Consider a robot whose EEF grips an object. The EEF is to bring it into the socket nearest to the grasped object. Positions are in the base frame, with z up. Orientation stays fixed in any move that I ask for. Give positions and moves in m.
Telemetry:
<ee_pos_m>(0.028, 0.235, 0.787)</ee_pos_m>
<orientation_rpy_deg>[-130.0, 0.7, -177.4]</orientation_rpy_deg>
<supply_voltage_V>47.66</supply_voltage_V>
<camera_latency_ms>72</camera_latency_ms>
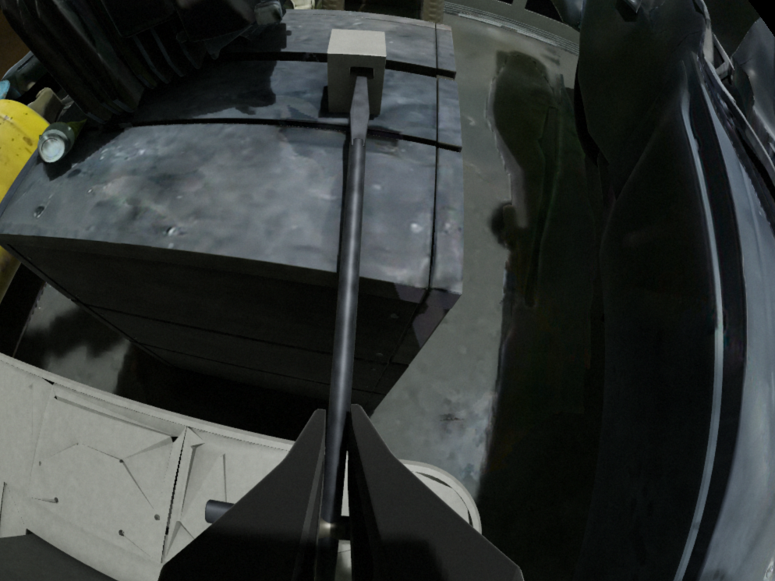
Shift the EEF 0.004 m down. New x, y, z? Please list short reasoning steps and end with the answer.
Now at (0.028, 0.235, 0.787)
Move by (0.000, 0.000, -0.004)
x: 0.028 + 0.000 = 0.028
y: 0.235 + 0.000 = 0.235
z: 0.787 - 0.004 = 0.783
=> (0.028, 0.235, 0.783)
